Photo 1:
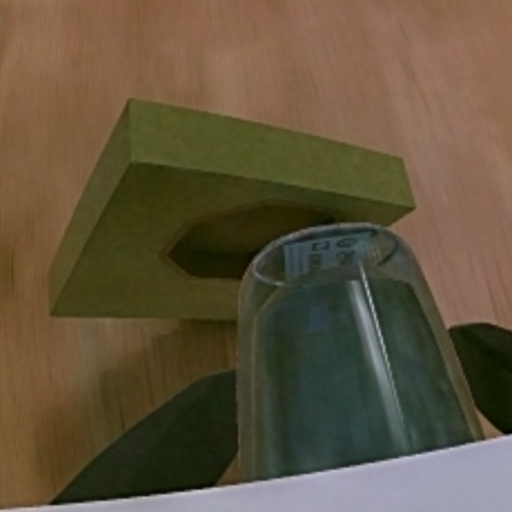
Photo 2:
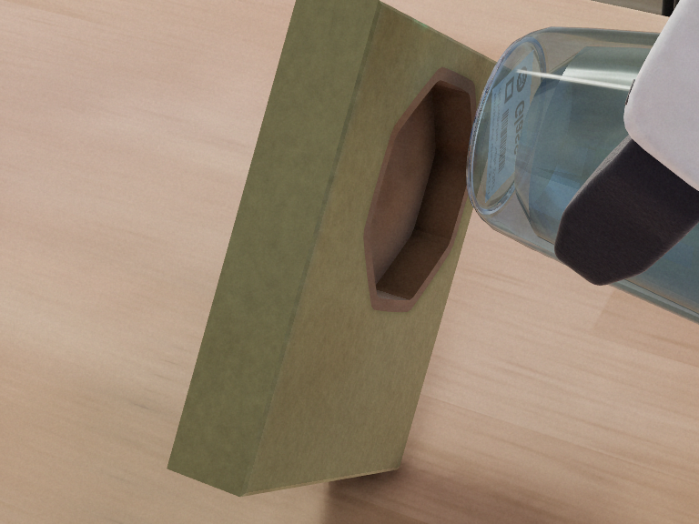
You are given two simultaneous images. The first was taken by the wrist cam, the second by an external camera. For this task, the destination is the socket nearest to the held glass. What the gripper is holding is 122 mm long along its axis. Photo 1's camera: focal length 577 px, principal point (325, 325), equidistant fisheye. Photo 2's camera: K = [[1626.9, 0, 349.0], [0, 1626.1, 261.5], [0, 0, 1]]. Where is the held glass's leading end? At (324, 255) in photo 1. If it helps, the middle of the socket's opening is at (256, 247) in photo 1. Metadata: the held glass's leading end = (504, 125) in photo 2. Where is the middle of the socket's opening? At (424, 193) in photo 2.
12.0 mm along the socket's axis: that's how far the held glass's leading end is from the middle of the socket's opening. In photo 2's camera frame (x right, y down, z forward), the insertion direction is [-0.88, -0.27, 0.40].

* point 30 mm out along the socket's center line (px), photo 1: (269, 331)
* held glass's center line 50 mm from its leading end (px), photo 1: (355, 413)
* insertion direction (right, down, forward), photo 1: [-0.18, -0.95, 0.25]
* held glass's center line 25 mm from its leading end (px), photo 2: (595, 149)
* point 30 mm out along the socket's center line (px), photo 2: (533, 224)
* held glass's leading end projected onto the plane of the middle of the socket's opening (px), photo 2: (461, 114)
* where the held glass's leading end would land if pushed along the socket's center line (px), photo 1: (317, 221)
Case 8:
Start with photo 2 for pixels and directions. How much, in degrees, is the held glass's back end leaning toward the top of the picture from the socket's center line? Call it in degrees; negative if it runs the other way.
-0.2
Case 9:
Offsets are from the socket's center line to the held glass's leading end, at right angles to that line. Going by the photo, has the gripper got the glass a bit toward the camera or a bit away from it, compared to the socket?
A bit away from the camera, 10.5 mm.
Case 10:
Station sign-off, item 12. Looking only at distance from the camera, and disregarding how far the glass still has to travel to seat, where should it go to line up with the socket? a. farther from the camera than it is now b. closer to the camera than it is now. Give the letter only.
b
